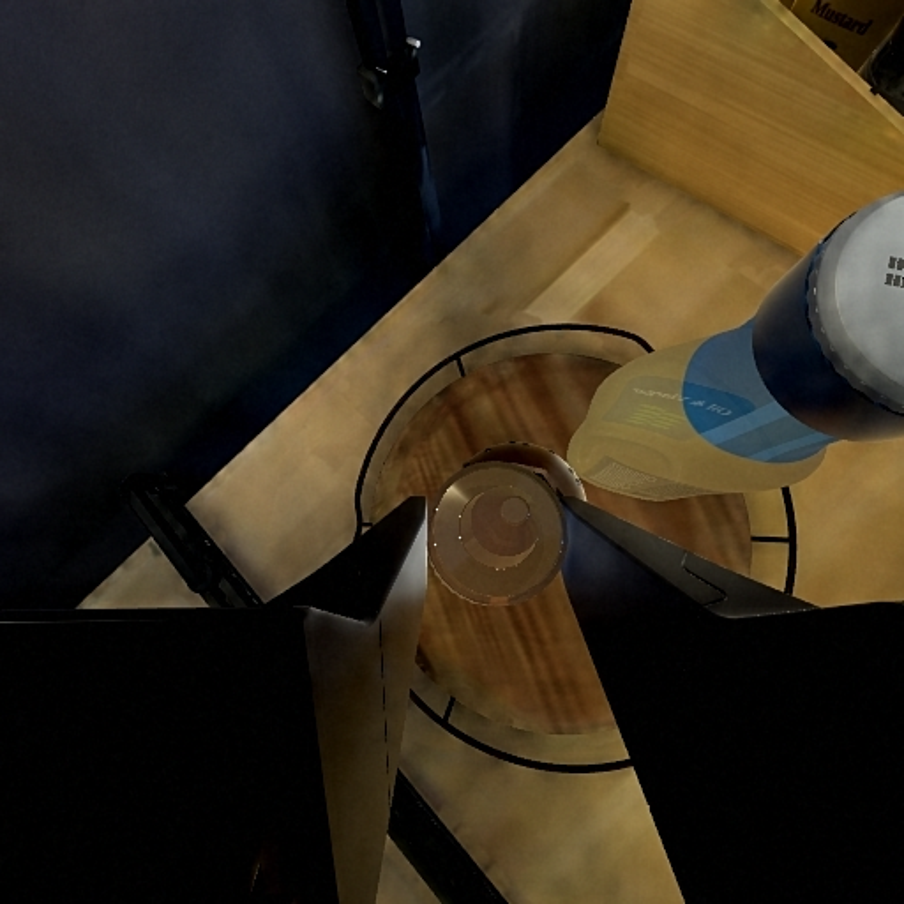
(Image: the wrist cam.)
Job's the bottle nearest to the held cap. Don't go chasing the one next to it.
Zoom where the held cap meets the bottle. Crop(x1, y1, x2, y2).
crop(380, 420, 660, 700)
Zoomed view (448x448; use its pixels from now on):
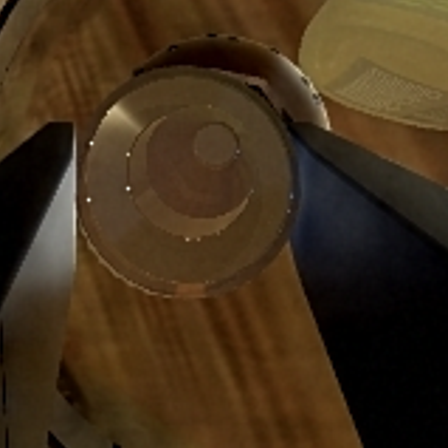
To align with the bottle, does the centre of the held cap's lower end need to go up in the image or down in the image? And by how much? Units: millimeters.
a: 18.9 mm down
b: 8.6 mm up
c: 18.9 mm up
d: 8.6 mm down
b
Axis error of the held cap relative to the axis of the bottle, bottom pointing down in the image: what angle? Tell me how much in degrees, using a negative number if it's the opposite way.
8.0
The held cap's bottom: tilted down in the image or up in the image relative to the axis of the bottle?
down
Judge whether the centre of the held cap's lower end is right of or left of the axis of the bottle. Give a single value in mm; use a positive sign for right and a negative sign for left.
-8.4
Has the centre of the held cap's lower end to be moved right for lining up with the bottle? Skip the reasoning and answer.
yes
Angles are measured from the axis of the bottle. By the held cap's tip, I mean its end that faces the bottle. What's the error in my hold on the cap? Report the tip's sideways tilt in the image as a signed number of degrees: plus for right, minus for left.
-7.7°
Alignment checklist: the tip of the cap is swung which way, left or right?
left
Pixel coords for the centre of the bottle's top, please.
(224, 138)
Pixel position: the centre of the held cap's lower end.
(174, 190)
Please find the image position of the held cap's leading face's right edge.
(275, 192)
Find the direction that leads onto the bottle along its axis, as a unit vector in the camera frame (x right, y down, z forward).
[0.10, 0.16, 0.98]
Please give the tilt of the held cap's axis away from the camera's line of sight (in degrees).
9.1
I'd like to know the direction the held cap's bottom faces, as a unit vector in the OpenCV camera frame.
[-0.03, 0.30, 0.95]
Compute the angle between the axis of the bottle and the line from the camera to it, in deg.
3.5
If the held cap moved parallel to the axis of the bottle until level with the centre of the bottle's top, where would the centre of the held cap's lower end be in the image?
(177, 188)
